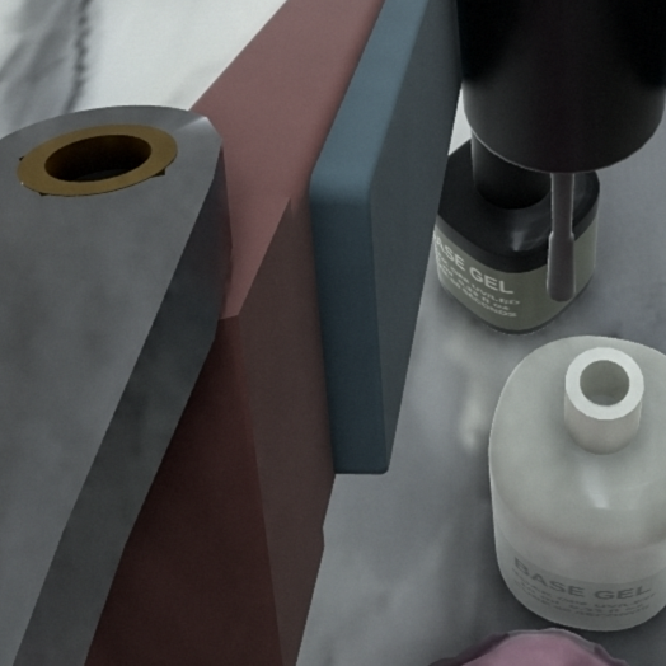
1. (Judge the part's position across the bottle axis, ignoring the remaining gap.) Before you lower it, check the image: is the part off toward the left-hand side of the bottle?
Yes

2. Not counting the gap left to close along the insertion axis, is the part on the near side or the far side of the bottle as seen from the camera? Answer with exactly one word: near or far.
far

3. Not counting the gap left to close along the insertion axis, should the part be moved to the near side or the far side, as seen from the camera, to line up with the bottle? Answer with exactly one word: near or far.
near

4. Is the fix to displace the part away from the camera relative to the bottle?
No
